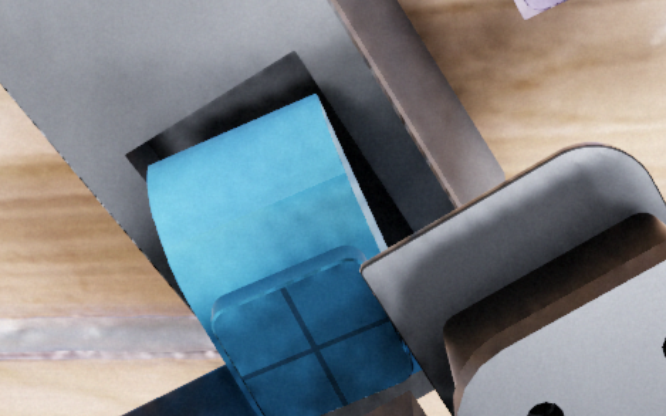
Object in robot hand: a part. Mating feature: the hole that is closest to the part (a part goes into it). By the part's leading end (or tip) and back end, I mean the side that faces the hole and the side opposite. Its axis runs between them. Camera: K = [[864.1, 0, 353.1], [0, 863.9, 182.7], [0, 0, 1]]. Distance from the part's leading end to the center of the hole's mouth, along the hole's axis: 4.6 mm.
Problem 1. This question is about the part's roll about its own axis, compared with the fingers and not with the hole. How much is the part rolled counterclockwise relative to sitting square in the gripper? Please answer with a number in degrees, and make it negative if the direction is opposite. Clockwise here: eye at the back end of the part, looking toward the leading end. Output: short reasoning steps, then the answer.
Across its leading end, its midline runs from (210, 272) to (368, 205)
Square in the fingers, that would run from (216, 281) to (362, 195)
So it's rolled about 8° clockwise
Final answer: -8
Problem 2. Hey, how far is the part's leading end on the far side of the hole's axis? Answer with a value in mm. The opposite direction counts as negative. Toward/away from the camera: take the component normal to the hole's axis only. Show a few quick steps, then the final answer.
Leading end at (288, 239), hole at (288, 213)
Gap along the axis ≈ 4.6 mm
Pushed straight in, it lands at (287, 227)
Its miss has a component of 14.3 px to the far side
Scale that way ≈ 4.77 px/mm
Offset = 14.3 / 4.77 = 3.0 mm
Final answer: 3.0
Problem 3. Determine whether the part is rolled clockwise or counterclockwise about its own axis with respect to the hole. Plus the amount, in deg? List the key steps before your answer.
Across its leading end, its midline runs from (210, 272) to (368, 205)
Matched to the hole, that would run from (216, 281) to (362, 195)
So it's rolled about 8° clockwise
Final answer: Clockwise, 8°
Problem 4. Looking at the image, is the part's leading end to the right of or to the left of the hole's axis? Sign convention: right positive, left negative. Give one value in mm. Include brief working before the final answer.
Leading end at (288, 239), hole at (288, 213)
Gap along the axis ≈ 4.6 mm
Pushed straight in, it lands at (287, 227)
Its miss has a component of 1.7 px left
Scale that way ≈ 5.38 px/mm
Offset = 1.7 / 5.38 = 0.3 mm
Final answer: -0.3
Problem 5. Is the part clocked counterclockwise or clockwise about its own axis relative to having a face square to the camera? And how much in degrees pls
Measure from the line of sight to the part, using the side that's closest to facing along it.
Counterclockwise, 19°
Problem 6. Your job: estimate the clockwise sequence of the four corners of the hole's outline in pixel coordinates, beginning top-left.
(124, 155), (294, 49), (436, 266), (282, 352)
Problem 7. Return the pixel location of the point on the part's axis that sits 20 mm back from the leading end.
(294, 299)
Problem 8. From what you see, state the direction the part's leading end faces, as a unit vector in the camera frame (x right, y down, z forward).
[-0.12, -0.42, 0.90]
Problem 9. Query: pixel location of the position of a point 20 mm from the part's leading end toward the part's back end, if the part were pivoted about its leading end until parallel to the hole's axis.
(293, 298)
